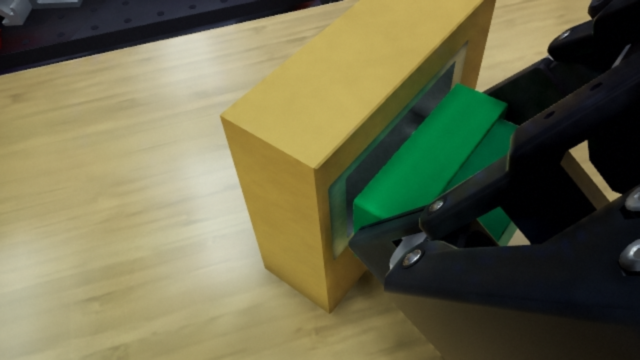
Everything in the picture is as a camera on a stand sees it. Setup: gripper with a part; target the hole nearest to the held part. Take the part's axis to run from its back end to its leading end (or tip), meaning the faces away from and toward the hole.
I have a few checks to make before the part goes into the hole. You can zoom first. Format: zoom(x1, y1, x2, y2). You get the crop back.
zoom(200, 20, 530, 350)
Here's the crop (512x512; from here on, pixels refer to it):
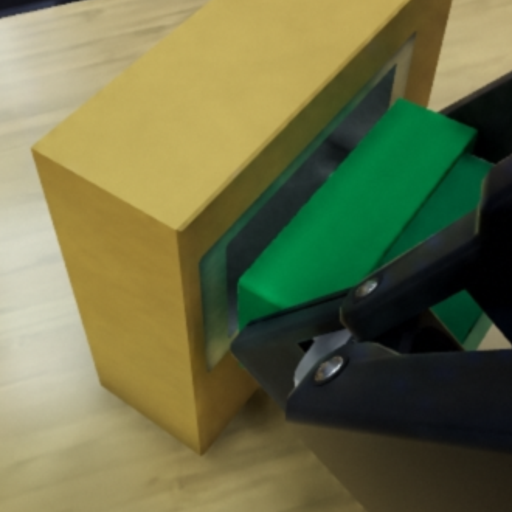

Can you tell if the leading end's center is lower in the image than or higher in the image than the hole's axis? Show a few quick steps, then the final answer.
Leading end at [320, 229], hole at [314, 198]
Gap along the axis ≈ 3.6 mm
Pushed straight in, it lands at [306, 222]
Its miss has a component of 24.0 px down in the image
Scale that way ≈ 4.56 px/mm
Offset = 24.0 / 4.56 = 5.3 mm
=> lower

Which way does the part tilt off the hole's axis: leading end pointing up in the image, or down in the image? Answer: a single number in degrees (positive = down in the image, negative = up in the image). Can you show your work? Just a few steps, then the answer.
Leading end at [320, 229]
30 mm back along its center line: [447, 292]
If it were straight, that would be at [446, 294]
The difference has a component of 1.5 px up in the image
At about 4.92 px/mm, that's 1.5 / 4.92 = 0.3 mm
Its back end leans asin(0.3 / 30) = 1° that way, so its leading end points down in the image
=> 1

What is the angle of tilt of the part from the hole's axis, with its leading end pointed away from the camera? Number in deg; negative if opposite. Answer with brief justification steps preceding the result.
If it were straight, the part would be seen about 73° from end-on
It's seen about 73° from end-on
Its back end leans 73 - 73 = 0°
=> 0

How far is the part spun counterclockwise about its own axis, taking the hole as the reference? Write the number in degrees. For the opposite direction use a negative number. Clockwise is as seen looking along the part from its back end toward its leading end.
0

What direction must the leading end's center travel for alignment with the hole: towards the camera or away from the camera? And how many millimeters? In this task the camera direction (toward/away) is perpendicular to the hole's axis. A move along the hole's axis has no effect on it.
2.9 mm towards
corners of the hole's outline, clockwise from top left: [397, 61], [378, 164], [228, 339], [225, 246]
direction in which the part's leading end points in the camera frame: [-0.79, -0.44, 0.42]
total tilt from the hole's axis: 1 deg
